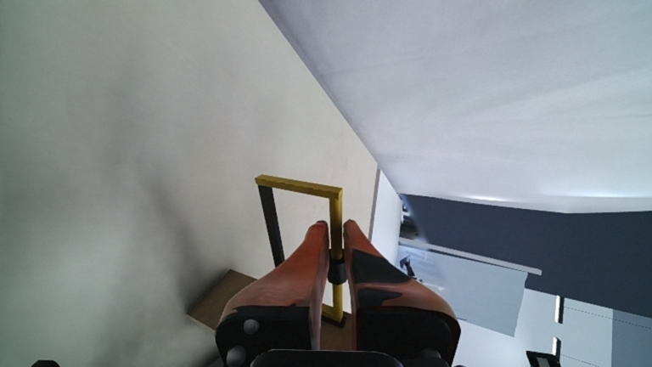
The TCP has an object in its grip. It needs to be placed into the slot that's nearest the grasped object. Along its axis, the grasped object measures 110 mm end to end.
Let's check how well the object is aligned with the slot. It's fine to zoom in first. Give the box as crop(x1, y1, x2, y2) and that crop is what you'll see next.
crop(190, 140, 410, 360)
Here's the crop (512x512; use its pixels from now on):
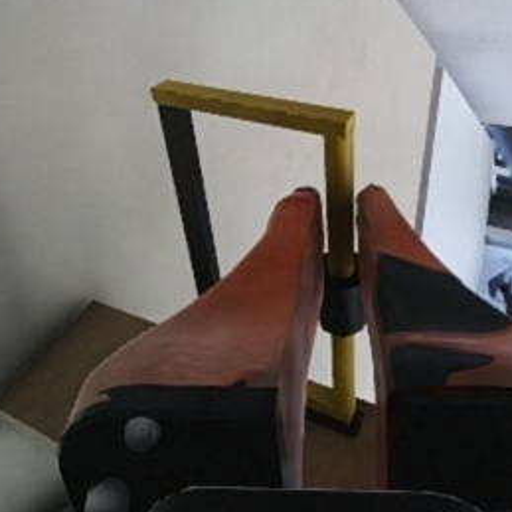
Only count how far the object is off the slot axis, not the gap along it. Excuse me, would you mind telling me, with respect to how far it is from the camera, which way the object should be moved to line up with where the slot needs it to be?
Nearer the camera
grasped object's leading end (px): (278,383)
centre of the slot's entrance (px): (281,394)
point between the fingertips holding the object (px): (338,217)
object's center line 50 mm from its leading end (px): (265,278)
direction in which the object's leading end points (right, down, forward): [0.04, 0.89, 0.45]
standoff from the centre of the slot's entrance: 2.5 mm
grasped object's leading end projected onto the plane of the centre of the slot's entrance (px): (279,387)
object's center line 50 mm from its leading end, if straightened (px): (251,280)
